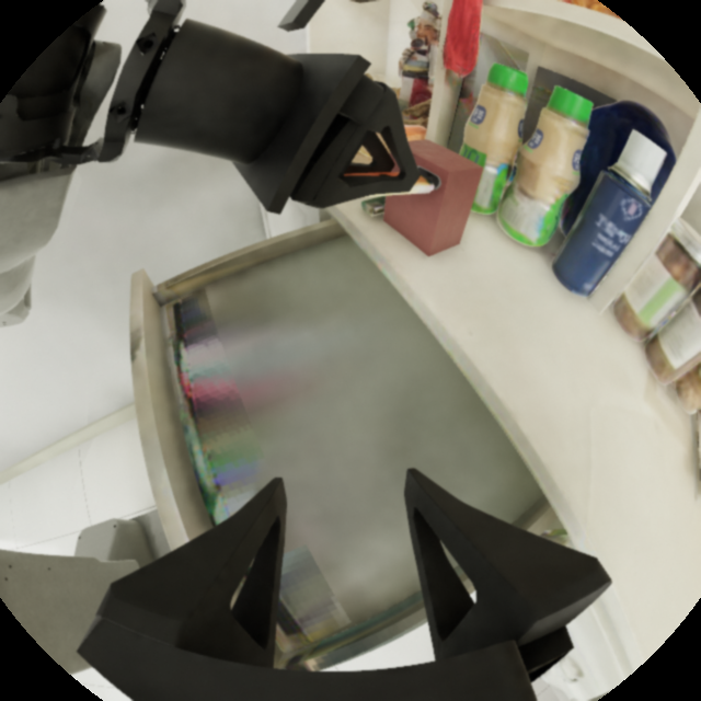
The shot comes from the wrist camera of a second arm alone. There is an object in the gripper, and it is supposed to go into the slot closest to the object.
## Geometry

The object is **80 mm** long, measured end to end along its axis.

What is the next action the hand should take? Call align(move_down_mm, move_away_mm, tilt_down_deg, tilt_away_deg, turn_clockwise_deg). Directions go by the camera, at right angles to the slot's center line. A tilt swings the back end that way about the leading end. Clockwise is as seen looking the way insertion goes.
align(-3.3, 0.2, 8, 4, 0)

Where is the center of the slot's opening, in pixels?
[427, 177]

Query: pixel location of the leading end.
[423, 182]

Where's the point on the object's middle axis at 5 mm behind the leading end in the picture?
[418, 182]

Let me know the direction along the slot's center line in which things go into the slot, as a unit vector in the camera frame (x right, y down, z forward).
[0.83, -0.46, 0.30]

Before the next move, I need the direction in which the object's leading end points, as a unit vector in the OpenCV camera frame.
[0.83, -0.36, 0.43]

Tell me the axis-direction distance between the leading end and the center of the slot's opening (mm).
5.4 mm

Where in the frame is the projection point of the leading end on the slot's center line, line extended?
[422, 178]

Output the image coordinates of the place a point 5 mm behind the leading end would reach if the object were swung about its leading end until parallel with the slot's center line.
[418, 183]

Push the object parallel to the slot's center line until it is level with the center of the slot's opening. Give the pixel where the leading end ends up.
[428, 181]
